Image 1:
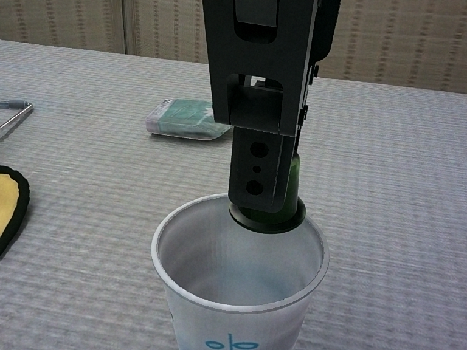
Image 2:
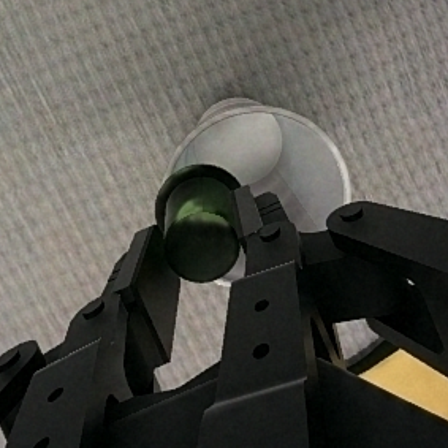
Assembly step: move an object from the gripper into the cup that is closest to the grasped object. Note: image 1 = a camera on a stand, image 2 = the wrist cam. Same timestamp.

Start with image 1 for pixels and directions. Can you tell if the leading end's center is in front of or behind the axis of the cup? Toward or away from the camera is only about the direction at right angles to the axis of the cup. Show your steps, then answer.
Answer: Image 1: leading end at (267, 209), cup at (240, 241)
Image 2: leading end at (201, 208), cup at (256, 200)
Let g be the gap along the axis, d the offset away from image 1's camera, and s the offset to the right in image 1
s ≈ 10.6 mm
In image 1 it looks 14.7 mm out along the axis: 0.76 g + 0.65 d - 0.02 s = 14.7
In image 2 it looks -20.4 mm across the axis (right is positive): -0.97 d - 0.23 s = -20.4
Solving: g = 3.8 mm, d = 18.5 mm
=> behind
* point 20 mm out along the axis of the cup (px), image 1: (242, 202)
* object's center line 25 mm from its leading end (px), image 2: (202, 243)
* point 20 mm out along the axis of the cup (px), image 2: (265, 225)
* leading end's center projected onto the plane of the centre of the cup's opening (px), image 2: (201, 203)
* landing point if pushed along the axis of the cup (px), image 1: (266, 216)
